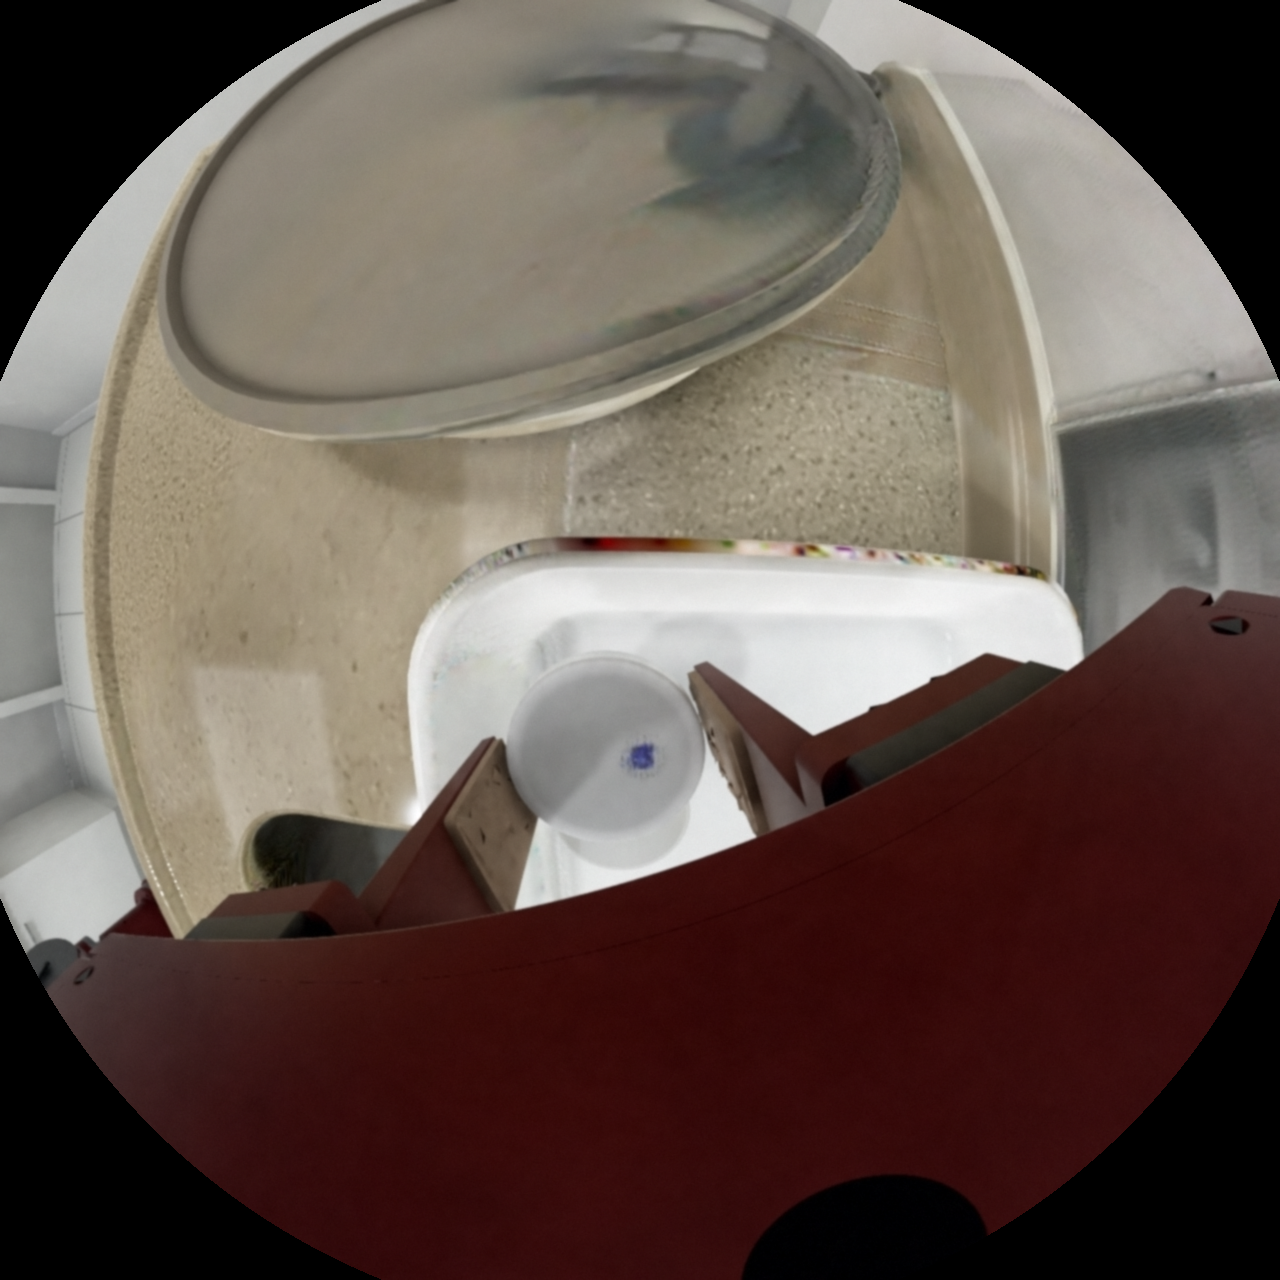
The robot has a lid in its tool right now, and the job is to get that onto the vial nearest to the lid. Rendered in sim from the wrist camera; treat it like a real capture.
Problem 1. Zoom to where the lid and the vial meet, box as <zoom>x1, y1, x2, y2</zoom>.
<zoom>280, 370, 910, 1000</zoom>
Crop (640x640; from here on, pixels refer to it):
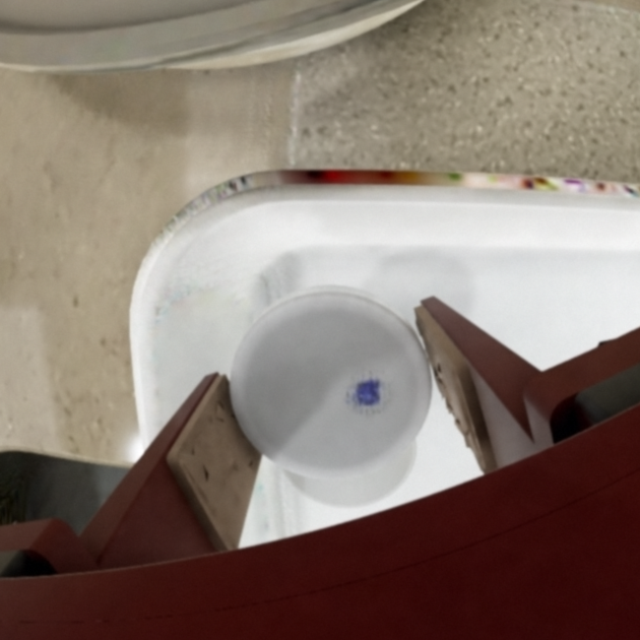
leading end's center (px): (331, 379)
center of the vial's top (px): (346, 452)
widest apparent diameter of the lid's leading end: 190 px
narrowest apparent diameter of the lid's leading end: 177 px
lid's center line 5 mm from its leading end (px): (330, 387)
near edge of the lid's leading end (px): (333, 284)
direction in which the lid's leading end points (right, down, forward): [-0.05, -0.13, 0.99]
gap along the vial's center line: 18 mm
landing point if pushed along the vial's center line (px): (333, 356)
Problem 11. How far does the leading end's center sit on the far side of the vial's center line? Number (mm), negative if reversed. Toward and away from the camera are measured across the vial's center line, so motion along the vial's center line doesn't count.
-29
